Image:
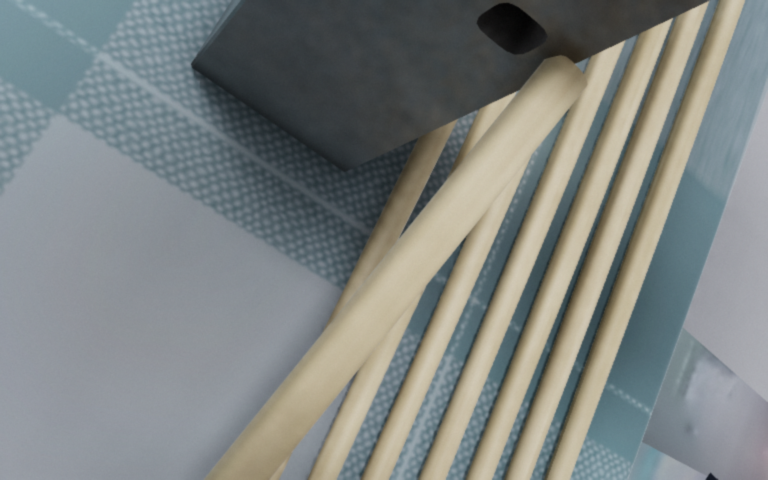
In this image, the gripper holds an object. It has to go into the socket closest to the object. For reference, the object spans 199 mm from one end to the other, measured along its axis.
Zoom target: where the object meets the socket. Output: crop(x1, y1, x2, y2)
crop(410, 0, 750, 340)
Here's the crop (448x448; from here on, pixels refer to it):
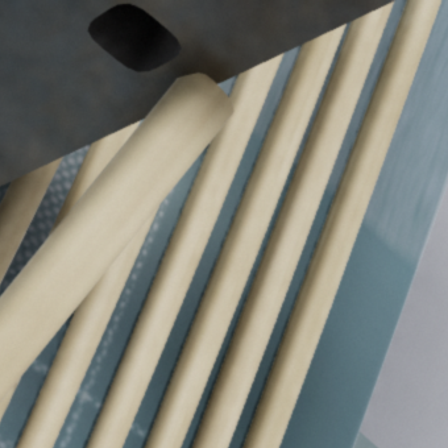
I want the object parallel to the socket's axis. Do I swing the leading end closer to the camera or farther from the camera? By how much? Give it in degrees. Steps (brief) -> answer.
If it were straight, the object would be seen about 54° from end-on
It's seen about 65° from end-on
Its rear end leans 65 - 54 = 11° farther from the camera, so its leading end points closer to the camera
Answer: Farther, 11°
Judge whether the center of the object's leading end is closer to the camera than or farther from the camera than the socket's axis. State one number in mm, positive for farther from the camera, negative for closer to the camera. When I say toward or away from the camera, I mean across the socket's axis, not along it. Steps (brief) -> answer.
Leading end at (208, 91), socket at (133, 39)
Gap along the axis ≈ 1.0 mm
Pushed straight in, it lands at (211, 84)
Its miss has a component of 11.4 px farther from the camera
Scale that way ≈ 6.56 px/mm
Offset = 11.4 / 6.56 = 1.7 mm
Answer: +1.7
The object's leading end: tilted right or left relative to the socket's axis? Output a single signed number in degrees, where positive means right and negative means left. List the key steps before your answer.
Leading end at (208, 91)
20 mm back along its center line: (80, 250)
If it were straight, that would be at (134, 264)
The difference has a component of 54.4 px left
At about 10.96 px/mm, that's 54.4 / 10.96 = 5.0 mm
Its rear end leans asin(5.0 / 20) = 14° that way, so its leading end points right
Answer: +14
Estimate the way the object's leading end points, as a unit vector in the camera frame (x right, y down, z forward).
[0.63, -0.77, 0.12]
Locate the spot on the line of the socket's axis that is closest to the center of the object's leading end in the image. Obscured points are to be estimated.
(130, 46)
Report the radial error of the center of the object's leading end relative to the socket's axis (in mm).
8.7 mm
